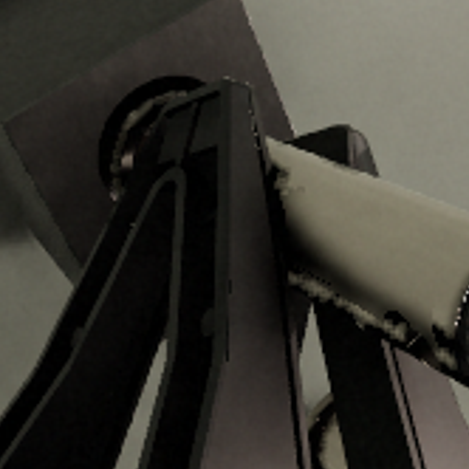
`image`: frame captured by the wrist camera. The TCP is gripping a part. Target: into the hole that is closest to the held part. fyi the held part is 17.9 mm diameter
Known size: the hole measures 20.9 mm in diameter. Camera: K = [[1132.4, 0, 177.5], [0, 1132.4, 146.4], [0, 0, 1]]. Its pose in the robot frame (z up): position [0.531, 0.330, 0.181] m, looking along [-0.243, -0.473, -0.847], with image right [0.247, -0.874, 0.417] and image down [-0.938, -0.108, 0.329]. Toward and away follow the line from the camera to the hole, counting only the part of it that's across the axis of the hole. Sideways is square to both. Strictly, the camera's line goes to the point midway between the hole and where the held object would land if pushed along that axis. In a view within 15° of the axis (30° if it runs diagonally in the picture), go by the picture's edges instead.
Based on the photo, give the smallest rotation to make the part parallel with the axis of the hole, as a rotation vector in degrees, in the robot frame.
[-1, -8, 0]
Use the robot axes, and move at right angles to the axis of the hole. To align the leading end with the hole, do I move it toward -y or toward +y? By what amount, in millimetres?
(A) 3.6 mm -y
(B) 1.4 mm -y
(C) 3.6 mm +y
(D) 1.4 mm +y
A
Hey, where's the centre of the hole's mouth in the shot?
(167, 147)
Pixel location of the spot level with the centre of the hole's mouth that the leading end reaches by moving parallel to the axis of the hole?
(146, 138)
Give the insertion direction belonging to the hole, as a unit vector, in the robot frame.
[0.00, 0.00, -1.00]
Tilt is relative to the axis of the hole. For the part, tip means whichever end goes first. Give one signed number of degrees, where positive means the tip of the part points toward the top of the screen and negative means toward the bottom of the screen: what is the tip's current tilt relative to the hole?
-7
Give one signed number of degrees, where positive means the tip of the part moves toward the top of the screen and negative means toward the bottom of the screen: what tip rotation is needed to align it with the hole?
7
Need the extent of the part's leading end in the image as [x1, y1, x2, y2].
[108, 91, 228, 223]
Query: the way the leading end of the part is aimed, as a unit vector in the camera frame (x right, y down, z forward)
[-0.46, -0.20, 0.86]
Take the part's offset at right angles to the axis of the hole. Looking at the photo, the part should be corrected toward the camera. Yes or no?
No
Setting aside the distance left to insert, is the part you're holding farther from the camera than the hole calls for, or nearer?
Nearer
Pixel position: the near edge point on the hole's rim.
(116, 105)
